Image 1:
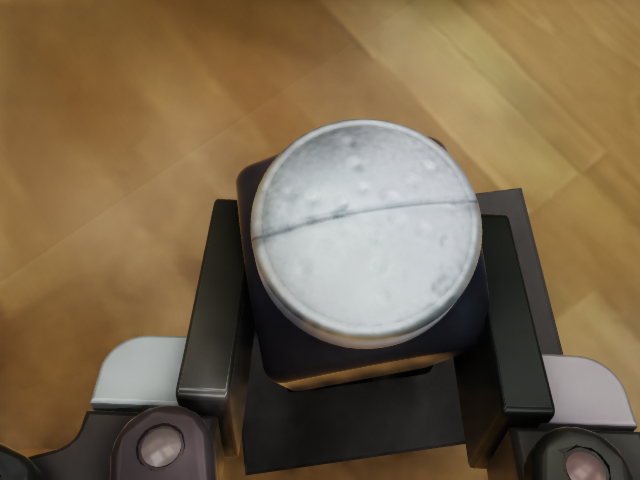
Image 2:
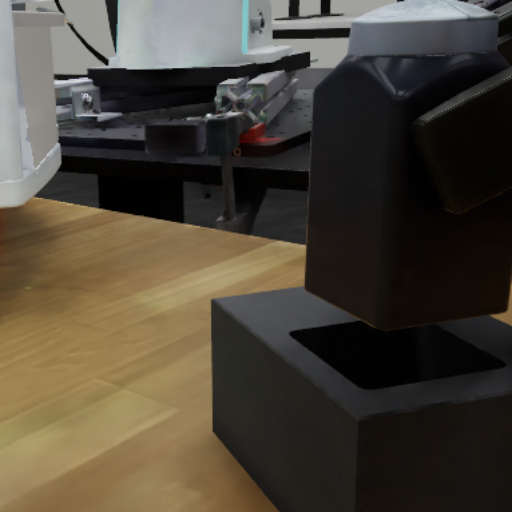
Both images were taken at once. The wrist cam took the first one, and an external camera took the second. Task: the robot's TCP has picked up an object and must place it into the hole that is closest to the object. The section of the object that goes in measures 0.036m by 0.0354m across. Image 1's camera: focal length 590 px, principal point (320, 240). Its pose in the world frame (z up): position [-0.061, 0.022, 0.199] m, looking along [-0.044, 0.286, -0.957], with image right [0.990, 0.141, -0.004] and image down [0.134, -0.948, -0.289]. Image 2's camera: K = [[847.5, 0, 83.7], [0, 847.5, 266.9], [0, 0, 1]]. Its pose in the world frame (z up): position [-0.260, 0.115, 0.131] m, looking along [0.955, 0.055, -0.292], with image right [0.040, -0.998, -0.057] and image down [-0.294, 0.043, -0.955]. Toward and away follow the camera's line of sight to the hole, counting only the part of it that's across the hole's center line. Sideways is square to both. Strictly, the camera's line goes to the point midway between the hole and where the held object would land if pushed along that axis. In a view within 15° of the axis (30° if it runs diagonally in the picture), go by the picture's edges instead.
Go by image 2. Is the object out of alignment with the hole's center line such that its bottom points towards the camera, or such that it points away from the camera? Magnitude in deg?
Towards, 1°
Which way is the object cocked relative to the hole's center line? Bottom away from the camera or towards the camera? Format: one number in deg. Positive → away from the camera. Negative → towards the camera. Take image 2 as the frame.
-1
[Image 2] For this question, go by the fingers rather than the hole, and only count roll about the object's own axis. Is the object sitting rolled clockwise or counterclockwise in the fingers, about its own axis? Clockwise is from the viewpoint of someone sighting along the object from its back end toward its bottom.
Counterclockwise
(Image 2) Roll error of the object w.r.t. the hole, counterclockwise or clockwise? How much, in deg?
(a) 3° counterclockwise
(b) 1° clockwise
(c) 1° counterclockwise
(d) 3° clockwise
a
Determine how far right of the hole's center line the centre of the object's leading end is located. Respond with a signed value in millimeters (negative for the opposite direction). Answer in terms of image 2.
2
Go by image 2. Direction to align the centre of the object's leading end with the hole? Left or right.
Left
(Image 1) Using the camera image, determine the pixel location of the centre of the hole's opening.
(347, 308)
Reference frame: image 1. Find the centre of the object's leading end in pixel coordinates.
(347, 305)
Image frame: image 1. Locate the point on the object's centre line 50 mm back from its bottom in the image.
(366, 253)
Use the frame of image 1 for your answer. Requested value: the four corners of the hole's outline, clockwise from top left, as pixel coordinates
(265, 247), (408, 228), (435, 372), (281, 394)
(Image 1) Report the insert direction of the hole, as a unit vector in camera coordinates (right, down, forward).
[0.00, 0.29, 0.96]
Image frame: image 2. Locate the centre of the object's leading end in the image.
(400, 300)
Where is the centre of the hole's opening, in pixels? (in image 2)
(391, 347)
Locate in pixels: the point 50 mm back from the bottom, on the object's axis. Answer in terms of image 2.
(414, 94)
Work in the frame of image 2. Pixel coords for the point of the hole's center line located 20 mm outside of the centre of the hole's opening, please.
(395, 272)
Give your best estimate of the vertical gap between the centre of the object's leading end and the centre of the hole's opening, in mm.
13 mm
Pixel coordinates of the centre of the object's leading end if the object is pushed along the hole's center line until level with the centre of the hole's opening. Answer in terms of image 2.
(398, 348)
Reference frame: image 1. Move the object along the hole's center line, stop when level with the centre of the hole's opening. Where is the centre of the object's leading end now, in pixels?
(345, 314)
